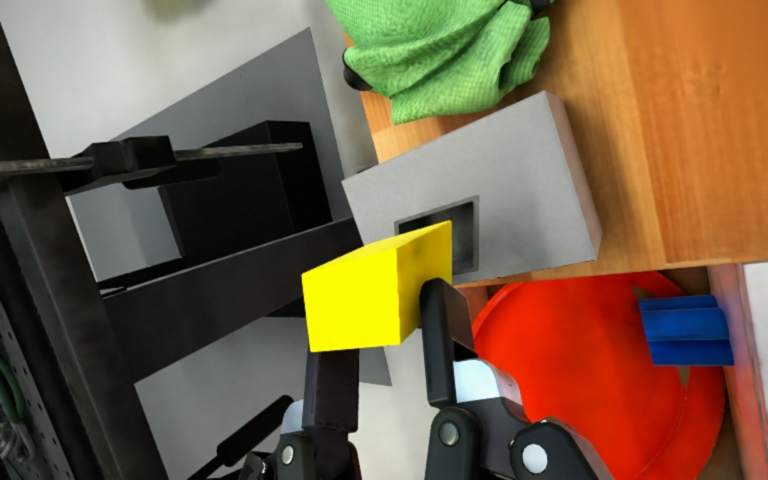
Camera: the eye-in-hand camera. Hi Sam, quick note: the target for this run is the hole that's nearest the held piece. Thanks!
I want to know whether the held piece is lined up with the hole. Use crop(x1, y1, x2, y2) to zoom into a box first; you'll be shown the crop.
crop(300, 140, 560, 400)
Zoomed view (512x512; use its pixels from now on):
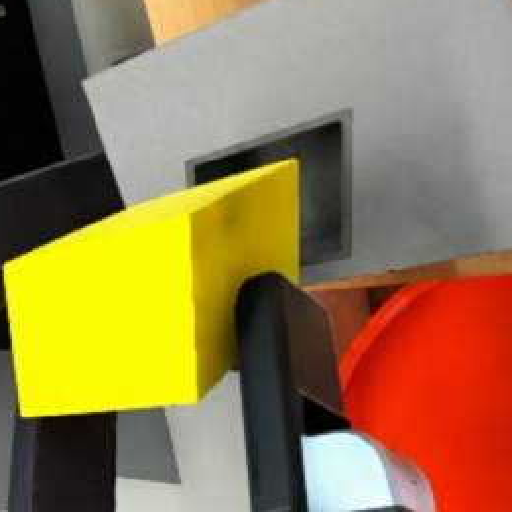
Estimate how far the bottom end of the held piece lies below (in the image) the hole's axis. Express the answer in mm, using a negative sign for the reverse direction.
0.2
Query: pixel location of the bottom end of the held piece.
x=214, y=251
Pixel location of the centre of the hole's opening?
x=264, y=206
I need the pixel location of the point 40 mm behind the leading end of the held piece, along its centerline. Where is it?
x=95, y=329
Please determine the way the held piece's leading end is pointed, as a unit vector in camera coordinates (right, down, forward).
[0.52, -0.24, 0.82]
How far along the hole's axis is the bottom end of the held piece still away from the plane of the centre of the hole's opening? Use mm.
32.8 mm
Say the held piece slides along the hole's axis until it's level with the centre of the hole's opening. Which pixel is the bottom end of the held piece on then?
x=278, y=209
